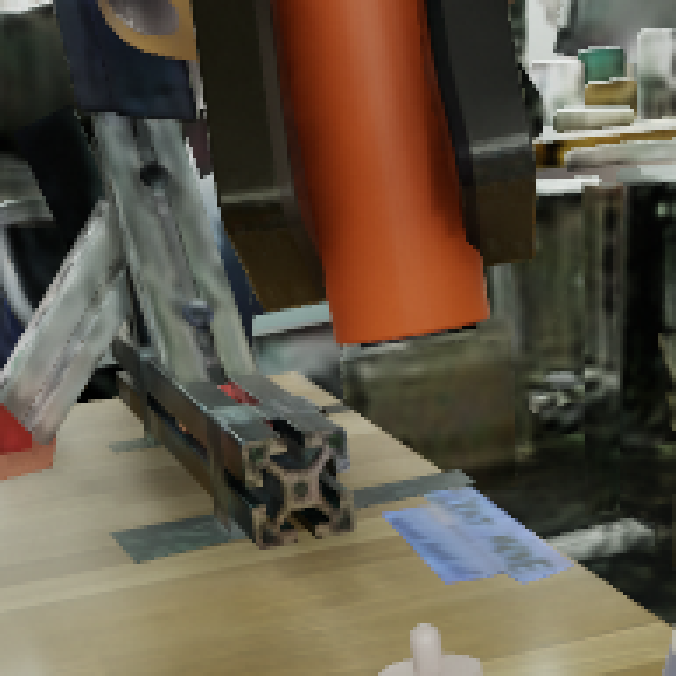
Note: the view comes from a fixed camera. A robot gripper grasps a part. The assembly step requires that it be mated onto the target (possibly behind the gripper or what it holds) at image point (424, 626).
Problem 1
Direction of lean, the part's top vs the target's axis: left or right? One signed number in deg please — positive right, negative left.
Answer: -5

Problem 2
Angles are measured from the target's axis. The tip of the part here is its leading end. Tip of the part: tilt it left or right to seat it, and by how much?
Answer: Left by 5°

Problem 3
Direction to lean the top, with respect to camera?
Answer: Toward the camera.

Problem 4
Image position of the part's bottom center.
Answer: x=412, y=331

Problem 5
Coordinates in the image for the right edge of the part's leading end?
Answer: x=490, y=317

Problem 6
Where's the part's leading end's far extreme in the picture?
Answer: x=413, y=326

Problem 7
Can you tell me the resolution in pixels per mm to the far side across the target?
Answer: 3.5

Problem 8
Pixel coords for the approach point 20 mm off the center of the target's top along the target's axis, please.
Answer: x=410, y=448

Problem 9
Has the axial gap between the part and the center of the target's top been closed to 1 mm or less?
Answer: No

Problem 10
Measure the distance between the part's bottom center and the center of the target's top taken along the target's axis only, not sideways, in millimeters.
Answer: 31.1

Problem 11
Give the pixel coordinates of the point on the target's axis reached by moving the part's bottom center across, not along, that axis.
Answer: x=401, y=336

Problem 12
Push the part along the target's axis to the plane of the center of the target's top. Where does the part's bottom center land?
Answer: x=434, y=618
